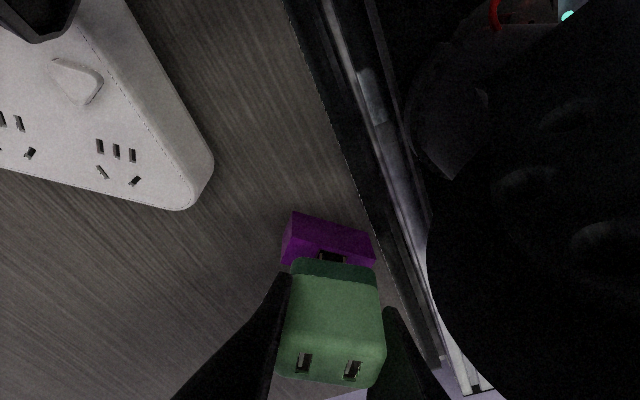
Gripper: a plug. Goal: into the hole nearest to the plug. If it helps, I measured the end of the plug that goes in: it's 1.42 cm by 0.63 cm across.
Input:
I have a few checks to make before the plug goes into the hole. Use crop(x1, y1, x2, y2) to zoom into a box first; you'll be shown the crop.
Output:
crop(260, 220, 390, 350)
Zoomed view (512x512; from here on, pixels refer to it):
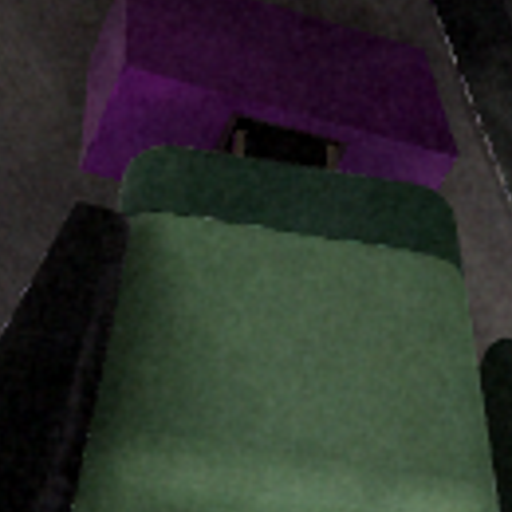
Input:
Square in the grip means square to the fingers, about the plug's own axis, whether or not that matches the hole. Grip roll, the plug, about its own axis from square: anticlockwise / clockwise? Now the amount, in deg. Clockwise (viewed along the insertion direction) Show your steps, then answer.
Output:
Across its leading end, its midline runs from (232, 143) to (332, 159)
Square in the fingers, that would run from (235, 135) to (329, 167)
So it's rolled about 12° anticlockwise
So: Anticlockwise, 12 deg
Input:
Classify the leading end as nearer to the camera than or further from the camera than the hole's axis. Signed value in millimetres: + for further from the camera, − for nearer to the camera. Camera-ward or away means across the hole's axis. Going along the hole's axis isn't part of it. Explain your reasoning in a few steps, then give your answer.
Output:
Leading end at (282, 151), hole at (279, 151)
Gap along the axis ≈ 6.8 mm
Pushed straight in, it lands at (278, 120)
Its miss has a component of 30.6 px nearer to the camera
Scale that way ≈ 5.28 px/mm
Offset = 30.6 / 5.28 = 5.8 mm
So: -5.8
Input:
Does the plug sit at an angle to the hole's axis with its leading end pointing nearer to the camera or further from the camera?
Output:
Further
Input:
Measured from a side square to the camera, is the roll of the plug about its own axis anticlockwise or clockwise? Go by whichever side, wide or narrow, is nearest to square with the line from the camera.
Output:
Clockwise
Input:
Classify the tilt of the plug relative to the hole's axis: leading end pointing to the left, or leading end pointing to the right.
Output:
Right
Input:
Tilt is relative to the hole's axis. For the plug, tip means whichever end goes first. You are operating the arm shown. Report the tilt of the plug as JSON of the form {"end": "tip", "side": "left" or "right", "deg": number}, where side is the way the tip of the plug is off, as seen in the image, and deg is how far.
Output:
{"end": "tip", "side": "right", "deg": 7}
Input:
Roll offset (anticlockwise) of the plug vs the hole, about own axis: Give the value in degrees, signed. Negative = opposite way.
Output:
12
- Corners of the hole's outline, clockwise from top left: (238, 116), (340, 144), (318, 184), (218, 158)
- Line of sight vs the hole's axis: 41 deg
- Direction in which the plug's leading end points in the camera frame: [0.06, -0.48, 0.87]
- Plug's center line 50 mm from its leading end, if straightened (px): (326, 477)
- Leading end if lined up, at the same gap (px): (283, 182)
